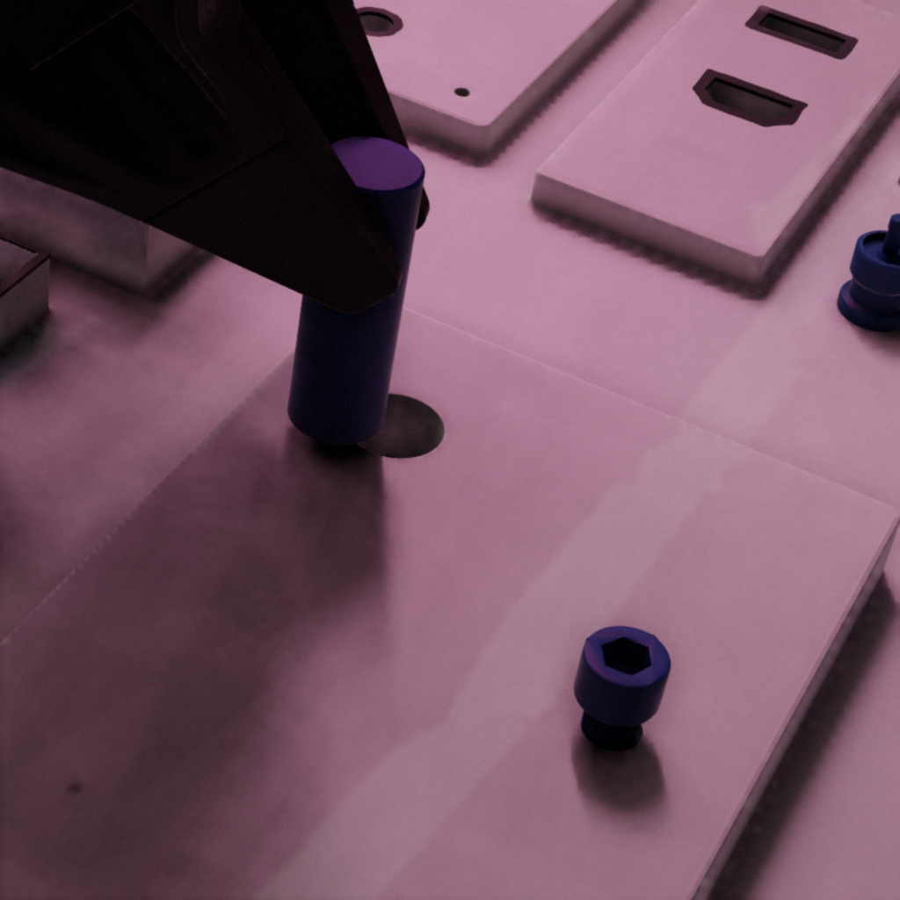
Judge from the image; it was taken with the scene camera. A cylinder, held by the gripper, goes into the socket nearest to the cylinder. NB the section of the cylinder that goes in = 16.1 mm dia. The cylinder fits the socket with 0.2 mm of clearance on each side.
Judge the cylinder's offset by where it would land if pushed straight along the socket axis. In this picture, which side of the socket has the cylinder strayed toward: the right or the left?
It has strayed toward the left.
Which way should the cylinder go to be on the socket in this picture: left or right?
right
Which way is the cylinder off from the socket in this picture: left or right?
left
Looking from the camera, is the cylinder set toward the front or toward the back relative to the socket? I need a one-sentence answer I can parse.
It is set toward the front.
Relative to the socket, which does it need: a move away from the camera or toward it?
away
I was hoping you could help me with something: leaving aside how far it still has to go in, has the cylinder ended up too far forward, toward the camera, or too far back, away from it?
forward
